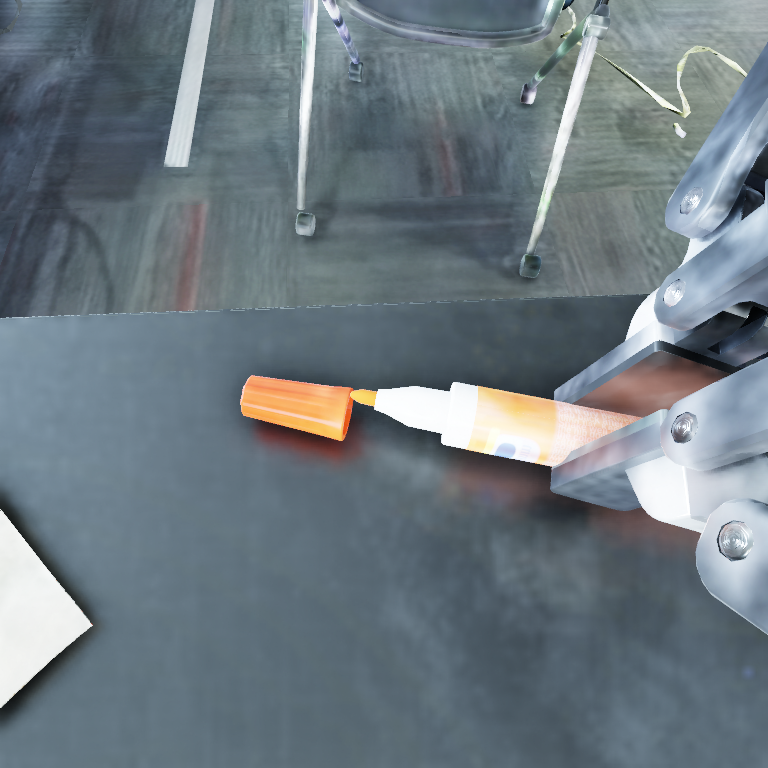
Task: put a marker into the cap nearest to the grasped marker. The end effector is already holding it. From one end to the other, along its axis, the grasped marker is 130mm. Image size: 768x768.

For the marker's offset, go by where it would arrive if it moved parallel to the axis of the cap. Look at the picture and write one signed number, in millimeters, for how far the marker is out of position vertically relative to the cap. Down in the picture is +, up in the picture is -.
-5.3 mm
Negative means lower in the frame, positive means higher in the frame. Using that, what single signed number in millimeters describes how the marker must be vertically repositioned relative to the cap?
-5.3 mm
